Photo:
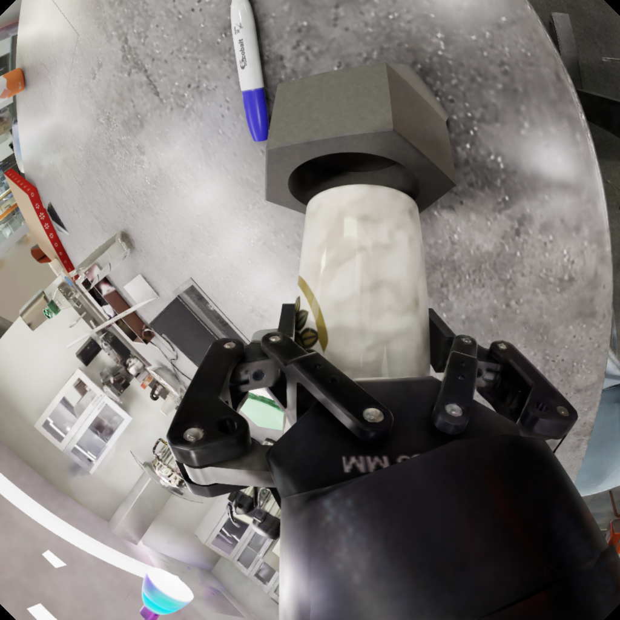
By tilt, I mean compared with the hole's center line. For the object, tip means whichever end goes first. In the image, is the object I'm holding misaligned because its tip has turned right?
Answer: No

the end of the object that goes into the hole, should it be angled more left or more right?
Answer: right

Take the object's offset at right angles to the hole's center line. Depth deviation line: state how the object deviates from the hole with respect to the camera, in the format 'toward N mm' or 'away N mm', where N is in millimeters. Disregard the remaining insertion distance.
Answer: away 7.4 mm

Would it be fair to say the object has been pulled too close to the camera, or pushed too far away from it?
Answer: pushed

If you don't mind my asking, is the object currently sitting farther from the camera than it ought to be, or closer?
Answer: farther

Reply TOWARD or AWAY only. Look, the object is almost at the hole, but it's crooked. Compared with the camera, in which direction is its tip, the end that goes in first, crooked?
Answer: TOWARD

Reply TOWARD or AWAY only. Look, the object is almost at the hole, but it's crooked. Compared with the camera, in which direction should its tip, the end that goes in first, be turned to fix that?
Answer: AWAY

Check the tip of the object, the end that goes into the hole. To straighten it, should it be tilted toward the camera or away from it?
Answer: Away from it

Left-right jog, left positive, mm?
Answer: 5.0 mm
